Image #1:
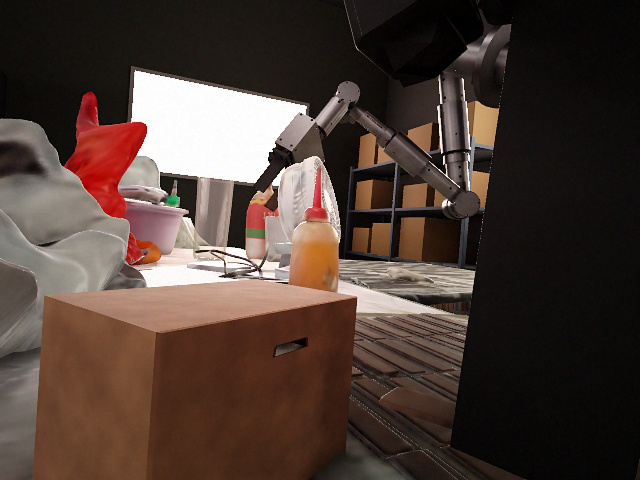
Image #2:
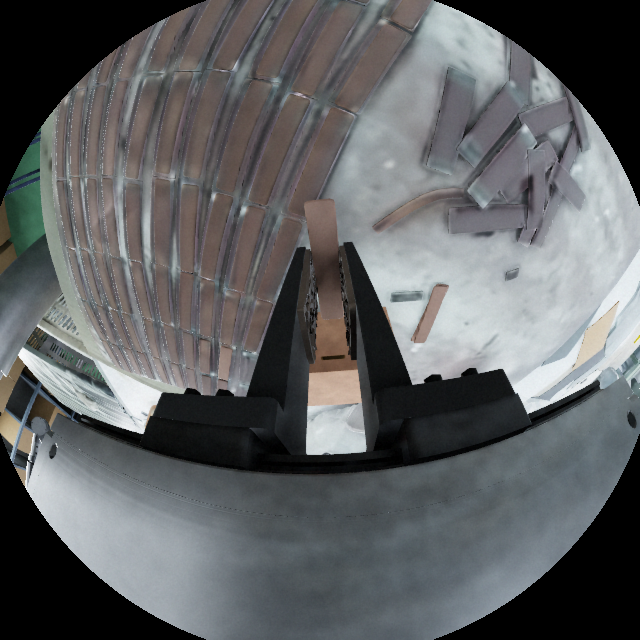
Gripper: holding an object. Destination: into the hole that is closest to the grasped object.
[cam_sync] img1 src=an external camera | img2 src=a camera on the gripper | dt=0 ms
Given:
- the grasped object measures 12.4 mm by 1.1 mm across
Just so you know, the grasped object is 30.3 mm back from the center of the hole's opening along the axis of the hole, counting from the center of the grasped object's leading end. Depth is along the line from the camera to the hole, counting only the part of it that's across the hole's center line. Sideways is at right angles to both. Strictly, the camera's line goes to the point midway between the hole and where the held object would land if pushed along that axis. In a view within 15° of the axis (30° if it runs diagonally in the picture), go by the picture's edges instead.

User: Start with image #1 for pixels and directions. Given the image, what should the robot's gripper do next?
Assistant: Move the object 4.4 mm up in the image and 0.7 mm away from the camera. Then slide it straight in.
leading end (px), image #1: (387, 393)
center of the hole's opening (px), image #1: (291, 346)
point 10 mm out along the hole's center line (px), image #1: (321, 354)
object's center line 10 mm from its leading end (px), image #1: (429, 406)
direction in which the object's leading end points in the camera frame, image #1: [-0.82, -0.08, 0.56]
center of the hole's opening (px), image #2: (333, 357)
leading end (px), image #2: (332, 319)
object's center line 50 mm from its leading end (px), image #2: (323, 234)
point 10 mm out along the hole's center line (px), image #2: (331, 347)
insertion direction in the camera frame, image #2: [0.12, 0.71, 0.70]
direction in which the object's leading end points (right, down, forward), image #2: [0.11, 0.71, 0.69]
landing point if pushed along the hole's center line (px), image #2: (336, 352)
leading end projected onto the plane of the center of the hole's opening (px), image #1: (285, 361)

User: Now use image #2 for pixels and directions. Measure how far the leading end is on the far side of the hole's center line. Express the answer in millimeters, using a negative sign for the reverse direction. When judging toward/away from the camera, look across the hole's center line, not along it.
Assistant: +3.7

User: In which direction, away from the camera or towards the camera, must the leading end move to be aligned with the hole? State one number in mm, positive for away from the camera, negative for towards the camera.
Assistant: -3.7
